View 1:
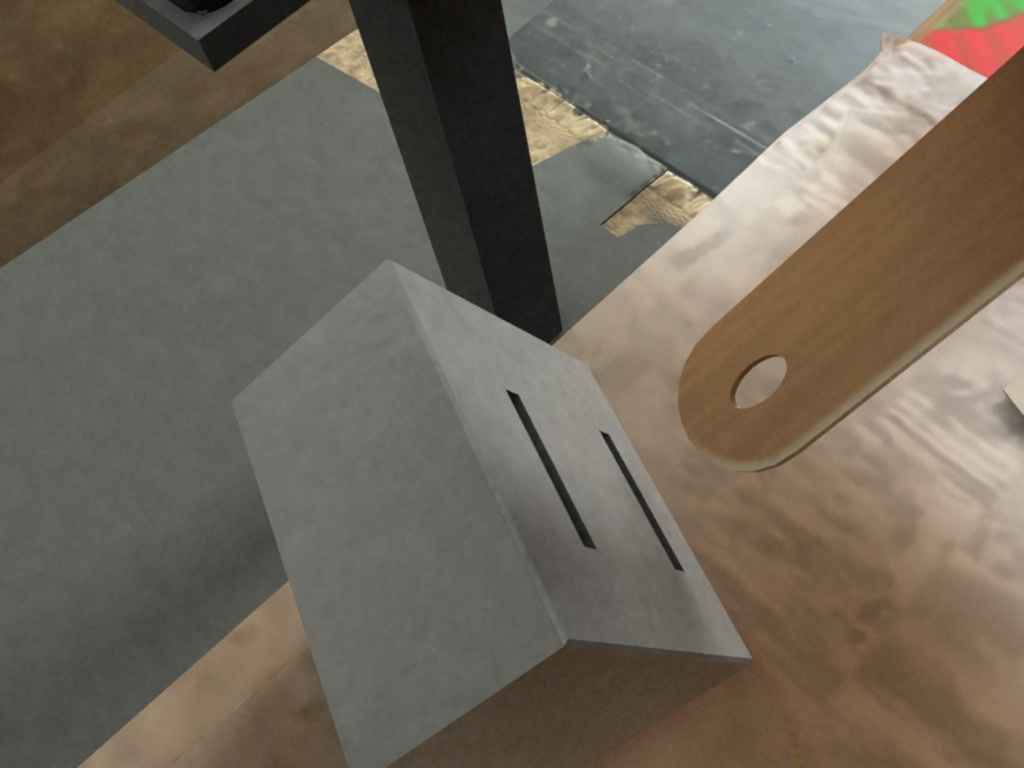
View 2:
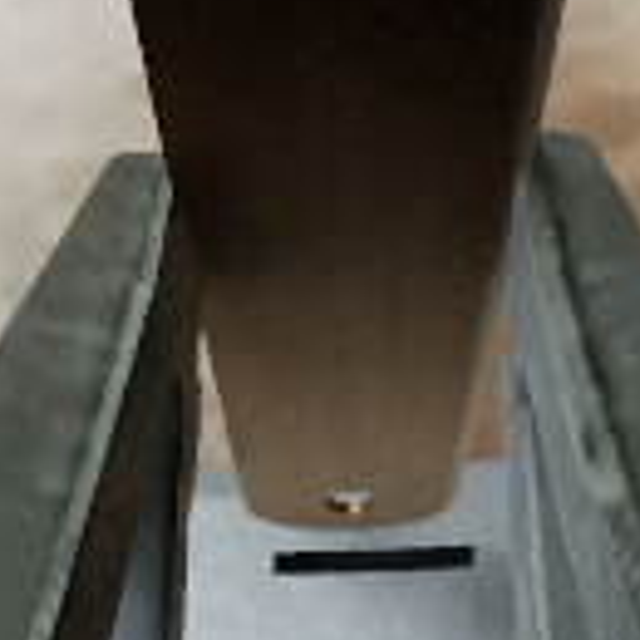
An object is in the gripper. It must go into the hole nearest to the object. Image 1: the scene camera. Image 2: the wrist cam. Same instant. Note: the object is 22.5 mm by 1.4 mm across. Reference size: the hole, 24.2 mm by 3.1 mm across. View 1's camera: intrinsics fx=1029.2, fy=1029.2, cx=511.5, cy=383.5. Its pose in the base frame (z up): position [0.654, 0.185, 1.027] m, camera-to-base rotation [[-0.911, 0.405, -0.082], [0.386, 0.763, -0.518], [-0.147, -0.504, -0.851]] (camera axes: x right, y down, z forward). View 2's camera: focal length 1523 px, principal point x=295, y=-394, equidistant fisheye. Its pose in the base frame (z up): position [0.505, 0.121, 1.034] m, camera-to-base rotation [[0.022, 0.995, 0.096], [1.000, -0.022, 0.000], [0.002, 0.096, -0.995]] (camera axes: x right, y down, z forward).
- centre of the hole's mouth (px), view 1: x=640, y=498
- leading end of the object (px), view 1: x=691, y=440
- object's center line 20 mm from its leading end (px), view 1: x=799, y=349
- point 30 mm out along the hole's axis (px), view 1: x=813, y=373
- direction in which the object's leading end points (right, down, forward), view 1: [-0.65, 0.63, 0.42]
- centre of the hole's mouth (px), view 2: x=375, y=561
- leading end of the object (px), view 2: x=351, y=525
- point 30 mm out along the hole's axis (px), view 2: x=381, y=464
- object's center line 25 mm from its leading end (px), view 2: x=351, y=466
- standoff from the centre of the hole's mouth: 10.7 mm
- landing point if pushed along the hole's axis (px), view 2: x=350, y=556
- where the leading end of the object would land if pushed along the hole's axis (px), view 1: x=633, y=482
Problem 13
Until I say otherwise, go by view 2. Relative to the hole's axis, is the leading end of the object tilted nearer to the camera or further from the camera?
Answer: further
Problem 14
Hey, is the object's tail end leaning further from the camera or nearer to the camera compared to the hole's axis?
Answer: nearer
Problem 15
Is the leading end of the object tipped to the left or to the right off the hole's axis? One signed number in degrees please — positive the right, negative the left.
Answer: 0.2
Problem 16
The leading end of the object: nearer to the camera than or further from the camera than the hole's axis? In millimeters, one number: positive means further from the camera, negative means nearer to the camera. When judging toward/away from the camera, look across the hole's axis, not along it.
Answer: 0.5
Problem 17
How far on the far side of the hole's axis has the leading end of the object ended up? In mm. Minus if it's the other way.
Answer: 0.5
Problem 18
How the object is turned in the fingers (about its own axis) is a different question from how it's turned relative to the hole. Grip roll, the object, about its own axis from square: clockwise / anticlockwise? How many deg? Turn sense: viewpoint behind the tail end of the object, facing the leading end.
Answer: 0.9° anticlockwise
